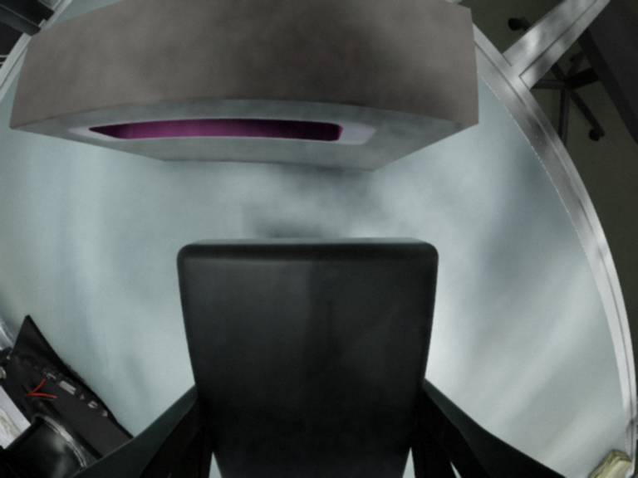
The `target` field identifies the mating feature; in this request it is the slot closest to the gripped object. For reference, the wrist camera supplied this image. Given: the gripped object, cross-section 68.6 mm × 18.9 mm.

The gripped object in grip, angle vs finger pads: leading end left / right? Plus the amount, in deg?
0 deg
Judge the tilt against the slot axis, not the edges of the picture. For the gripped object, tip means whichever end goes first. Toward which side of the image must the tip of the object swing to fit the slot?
Right
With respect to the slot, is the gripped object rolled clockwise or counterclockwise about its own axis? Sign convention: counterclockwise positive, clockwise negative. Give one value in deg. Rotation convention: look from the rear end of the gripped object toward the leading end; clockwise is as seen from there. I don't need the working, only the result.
0
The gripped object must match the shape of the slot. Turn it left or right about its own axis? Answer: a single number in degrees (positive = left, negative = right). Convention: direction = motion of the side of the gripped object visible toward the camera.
0
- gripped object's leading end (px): [306, 240]
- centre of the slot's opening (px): [205, 128]
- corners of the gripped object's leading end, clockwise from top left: [174, 246], [198, 237], [417, 235], [439, 243]
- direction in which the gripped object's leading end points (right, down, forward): [-0.01, -0.99, -0.13]
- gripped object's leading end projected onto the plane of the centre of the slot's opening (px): [314, 135]
